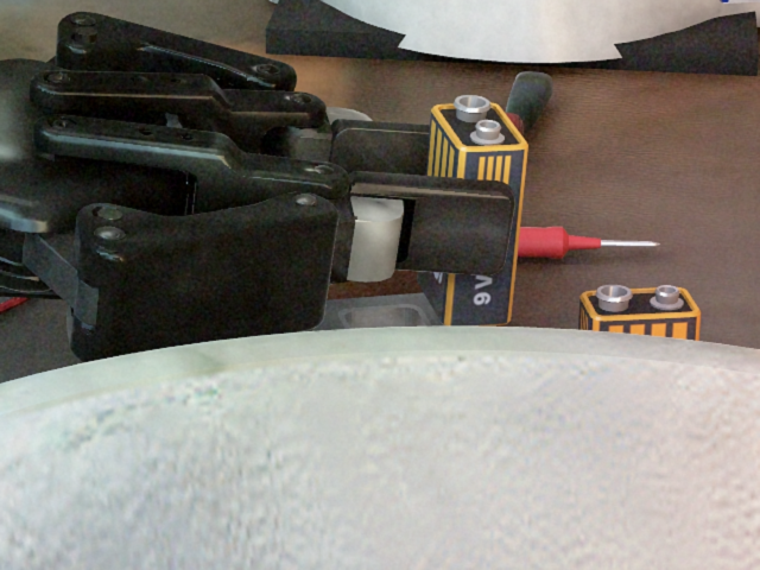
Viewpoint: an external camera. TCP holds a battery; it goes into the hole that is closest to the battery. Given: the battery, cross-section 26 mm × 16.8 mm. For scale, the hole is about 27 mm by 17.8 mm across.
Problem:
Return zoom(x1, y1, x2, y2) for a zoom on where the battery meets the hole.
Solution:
zoom(260, 0, 700, 440)
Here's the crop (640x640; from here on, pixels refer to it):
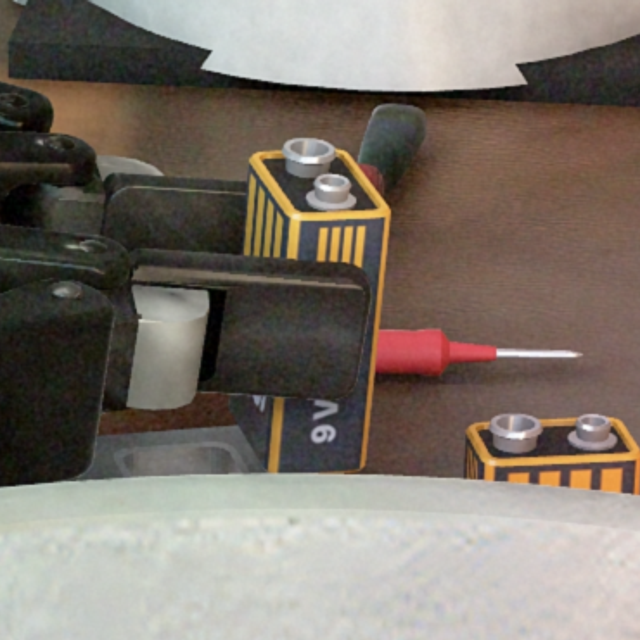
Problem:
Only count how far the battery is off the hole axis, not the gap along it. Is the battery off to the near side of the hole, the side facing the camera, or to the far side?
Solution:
far
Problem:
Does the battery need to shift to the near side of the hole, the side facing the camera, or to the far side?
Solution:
near
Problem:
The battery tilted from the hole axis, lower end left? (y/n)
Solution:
yes
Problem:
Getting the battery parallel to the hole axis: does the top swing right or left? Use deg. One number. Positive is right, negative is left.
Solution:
-3.1
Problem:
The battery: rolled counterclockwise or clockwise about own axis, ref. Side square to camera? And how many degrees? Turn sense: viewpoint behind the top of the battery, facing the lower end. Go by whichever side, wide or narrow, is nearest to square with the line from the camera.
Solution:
counterclockwise, 18.8 degrees
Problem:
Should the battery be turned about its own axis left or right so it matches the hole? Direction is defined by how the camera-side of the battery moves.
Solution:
left
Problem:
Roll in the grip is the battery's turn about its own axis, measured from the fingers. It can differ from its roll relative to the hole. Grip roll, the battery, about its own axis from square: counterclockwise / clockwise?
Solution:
counterclockwise
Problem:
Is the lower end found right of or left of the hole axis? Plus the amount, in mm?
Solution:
right, 17 mm
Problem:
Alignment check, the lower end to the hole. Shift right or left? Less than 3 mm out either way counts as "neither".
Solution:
left
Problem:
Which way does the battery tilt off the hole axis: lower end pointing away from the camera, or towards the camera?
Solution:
away
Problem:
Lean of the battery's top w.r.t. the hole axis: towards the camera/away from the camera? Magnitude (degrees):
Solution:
towards, 3.8 degrees
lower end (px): [295, 439]
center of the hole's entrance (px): [191, 481]
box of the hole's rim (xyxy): [119, 445, 265, 520]
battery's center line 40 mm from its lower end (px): [316, 210]
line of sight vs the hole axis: 66.3 degrees
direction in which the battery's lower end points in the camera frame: [-0.07, 0.89, 0.45]
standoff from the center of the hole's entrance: 7 mm
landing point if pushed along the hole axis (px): [294, 481]
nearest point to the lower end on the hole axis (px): [192, 439]
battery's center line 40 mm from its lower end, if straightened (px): [302, 204]
